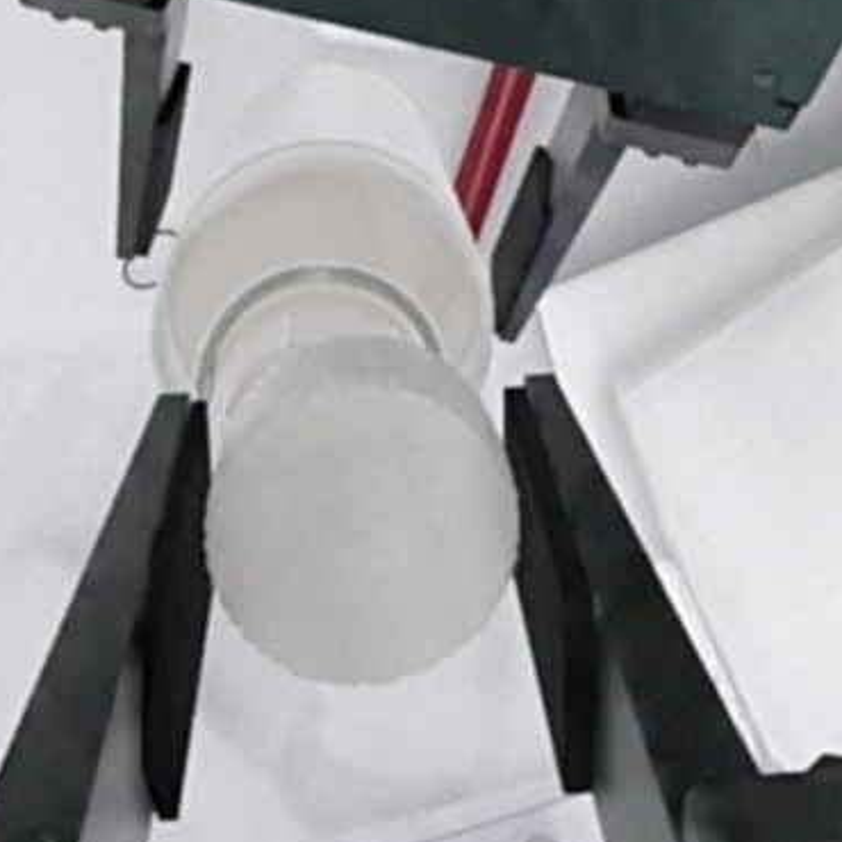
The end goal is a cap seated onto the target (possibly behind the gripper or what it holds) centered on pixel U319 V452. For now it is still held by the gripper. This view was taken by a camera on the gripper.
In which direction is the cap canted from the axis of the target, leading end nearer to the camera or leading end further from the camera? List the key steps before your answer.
Leading end at x=361, y=471
10 mm back along its center line: x=362, y=503
If it were straight, that would be at x=362, y=510
The difference has a component of 6.7 px nearer to the camera
At about 7.5 px/mm, that's 6.7 / 7.5 = 0.9 mm
Its back end leans asin(0.9 / 10) = 5° that way, so its leading end points further from the camera
=> further

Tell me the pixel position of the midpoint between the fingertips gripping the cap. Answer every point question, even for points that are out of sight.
x=361, y=470

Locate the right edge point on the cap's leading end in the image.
x=500, y=467

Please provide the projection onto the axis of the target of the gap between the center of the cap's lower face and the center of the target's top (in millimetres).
6.0 mm

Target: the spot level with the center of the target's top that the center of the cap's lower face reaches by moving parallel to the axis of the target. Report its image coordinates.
x=360, y=450

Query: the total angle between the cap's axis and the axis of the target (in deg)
5°
